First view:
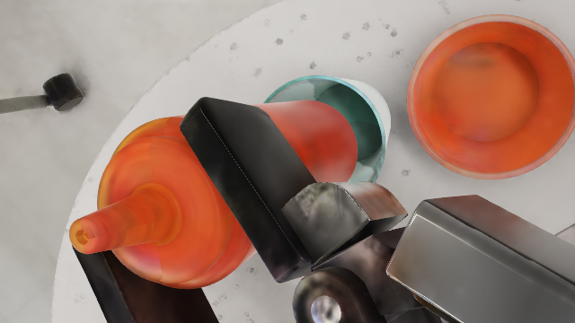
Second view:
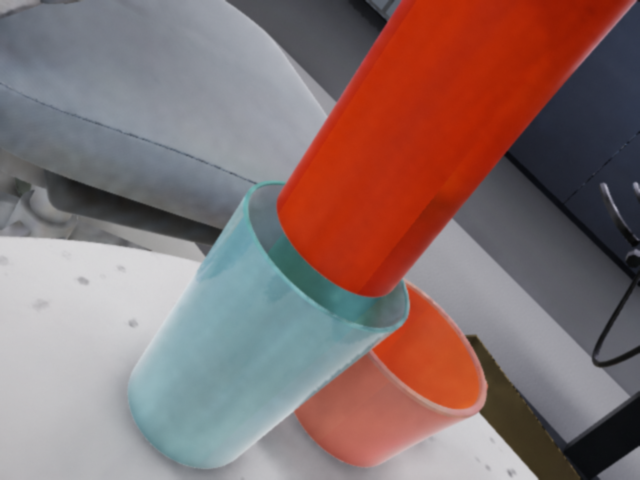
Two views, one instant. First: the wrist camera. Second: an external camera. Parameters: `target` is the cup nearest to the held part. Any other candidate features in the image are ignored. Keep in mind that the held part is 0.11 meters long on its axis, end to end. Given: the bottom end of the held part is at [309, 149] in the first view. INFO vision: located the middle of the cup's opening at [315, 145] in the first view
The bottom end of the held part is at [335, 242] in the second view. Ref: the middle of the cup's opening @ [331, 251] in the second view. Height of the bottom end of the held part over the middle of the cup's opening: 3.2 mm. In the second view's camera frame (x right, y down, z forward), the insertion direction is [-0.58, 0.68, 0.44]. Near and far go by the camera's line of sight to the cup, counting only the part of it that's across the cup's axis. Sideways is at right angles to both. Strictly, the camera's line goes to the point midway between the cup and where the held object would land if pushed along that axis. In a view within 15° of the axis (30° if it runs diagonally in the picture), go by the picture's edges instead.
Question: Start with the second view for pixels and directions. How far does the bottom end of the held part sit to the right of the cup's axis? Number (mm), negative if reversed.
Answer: -0.7
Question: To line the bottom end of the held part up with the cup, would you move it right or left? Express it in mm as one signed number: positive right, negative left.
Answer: +0.7
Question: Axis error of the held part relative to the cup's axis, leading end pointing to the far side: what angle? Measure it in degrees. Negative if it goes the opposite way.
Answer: +1
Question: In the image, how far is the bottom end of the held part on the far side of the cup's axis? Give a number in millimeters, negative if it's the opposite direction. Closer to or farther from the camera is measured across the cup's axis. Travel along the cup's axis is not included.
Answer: -1.7
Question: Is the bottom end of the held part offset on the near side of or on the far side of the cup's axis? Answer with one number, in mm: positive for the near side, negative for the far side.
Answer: +1.7
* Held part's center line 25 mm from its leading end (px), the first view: [287, 164]
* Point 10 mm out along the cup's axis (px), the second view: [357, 221]
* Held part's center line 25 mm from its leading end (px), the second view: [405, 163]
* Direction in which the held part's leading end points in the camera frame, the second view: [-0.58, 0.67, 0.46]
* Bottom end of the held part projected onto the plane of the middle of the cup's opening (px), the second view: [326, 251]
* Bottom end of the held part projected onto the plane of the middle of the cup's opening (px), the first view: [311, 148]
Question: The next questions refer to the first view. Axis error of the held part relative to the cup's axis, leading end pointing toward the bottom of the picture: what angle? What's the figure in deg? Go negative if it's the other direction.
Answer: -1
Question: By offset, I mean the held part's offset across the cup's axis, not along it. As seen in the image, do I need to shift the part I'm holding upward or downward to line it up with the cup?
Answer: upward
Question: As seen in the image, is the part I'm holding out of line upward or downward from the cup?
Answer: downward
